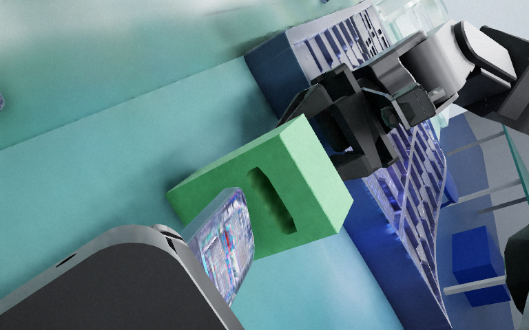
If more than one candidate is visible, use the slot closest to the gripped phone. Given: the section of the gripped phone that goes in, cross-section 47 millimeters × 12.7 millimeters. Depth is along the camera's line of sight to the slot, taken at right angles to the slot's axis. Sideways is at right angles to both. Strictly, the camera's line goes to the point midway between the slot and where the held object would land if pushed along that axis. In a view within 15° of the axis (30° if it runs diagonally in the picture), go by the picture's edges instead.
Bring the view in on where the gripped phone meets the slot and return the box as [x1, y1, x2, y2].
[130, 120, 340, 330]
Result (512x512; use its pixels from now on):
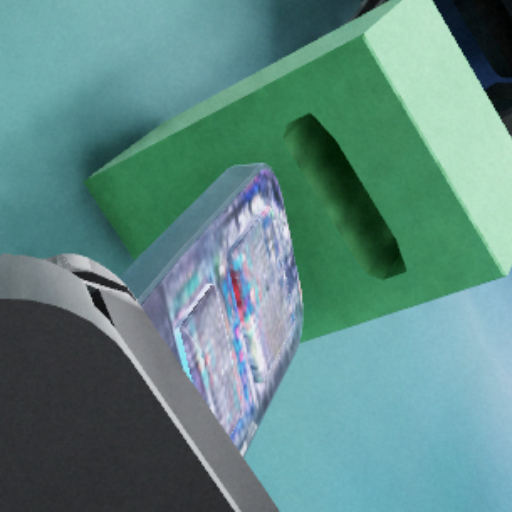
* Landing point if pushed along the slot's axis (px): (316, 195)
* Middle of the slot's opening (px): (344, 199)
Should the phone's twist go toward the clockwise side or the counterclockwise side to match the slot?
counterclockwise
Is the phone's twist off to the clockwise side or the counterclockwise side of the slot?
clockwise
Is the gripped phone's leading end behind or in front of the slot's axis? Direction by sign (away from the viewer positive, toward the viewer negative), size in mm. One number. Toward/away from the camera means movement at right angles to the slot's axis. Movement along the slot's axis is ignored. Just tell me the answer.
5.0
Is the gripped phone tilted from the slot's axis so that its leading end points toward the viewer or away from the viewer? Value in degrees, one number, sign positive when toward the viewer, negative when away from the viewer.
-11
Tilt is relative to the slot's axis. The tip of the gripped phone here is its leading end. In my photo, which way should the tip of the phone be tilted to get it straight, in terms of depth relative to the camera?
Toward the camera
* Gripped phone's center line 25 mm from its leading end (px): (241, 290)
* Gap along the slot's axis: 24.5 mm
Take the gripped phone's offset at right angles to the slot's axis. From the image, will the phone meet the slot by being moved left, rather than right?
No
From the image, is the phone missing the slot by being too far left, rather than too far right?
Yes
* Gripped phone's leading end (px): (275, 242)
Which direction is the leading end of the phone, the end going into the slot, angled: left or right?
left
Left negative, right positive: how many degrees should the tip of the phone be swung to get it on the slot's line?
4°
